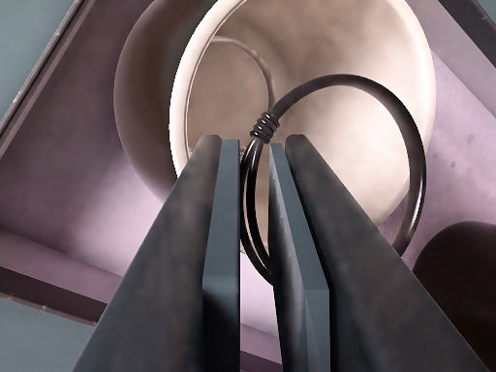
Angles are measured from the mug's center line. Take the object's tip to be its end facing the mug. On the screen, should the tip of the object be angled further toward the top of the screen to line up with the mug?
Yes
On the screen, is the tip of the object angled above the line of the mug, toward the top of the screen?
No
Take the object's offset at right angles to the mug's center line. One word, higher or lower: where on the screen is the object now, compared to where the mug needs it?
lower
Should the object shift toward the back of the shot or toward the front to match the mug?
Toward the back
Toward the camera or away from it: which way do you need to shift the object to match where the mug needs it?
Away
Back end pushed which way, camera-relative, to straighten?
Toward the camera.
